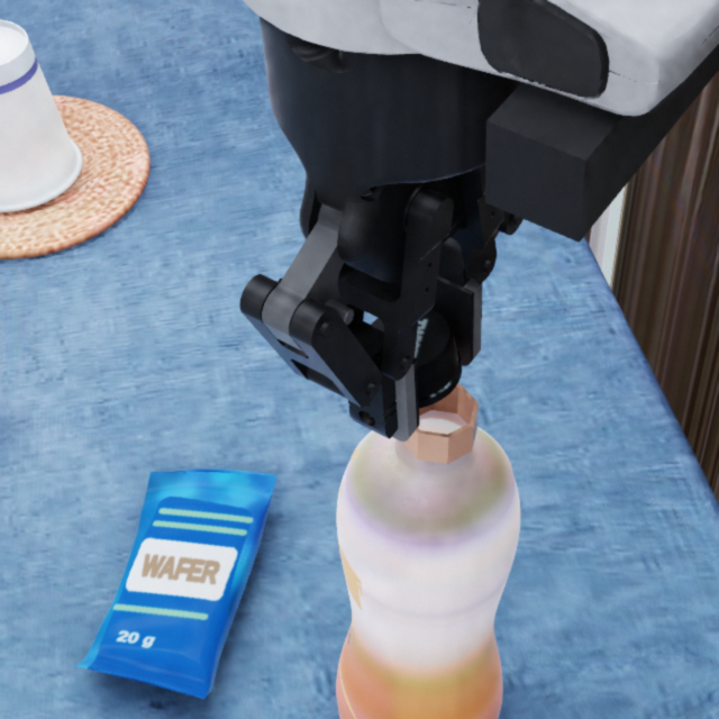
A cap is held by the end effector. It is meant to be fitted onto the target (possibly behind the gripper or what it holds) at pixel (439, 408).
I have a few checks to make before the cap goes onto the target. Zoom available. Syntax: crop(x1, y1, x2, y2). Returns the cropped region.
crop(280, 320, 500, 540)
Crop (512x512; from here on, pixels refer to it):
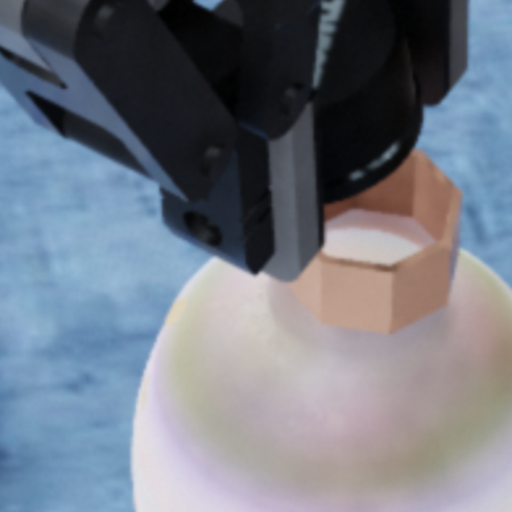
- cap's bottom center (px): (311, 125)
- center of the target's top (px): (372, 205)
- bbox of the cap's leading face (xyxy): [200, 45, 423, 208]
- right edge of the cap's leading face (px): (424, 113)
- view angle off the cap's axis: 46 deg
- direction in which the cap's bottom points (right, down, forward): [0.19, 0.71, 0.68]
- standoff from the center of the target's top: 20 mm
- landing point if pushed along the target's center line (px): (310, 216)
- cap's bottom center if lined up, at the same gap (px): (375, 113)

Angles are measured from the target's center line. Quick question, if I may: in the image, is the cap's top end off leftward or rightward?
It is off 10° leftward.

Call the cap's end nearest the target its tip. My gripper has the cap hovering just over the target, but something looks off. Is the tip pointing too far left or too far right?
Too far right.

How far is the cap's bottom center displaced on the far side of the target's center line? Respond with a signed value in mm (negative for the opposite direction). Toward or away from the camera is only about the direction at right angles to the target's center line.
-3

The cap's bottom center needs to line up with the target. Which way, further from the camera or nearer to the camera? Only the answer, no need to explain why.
further
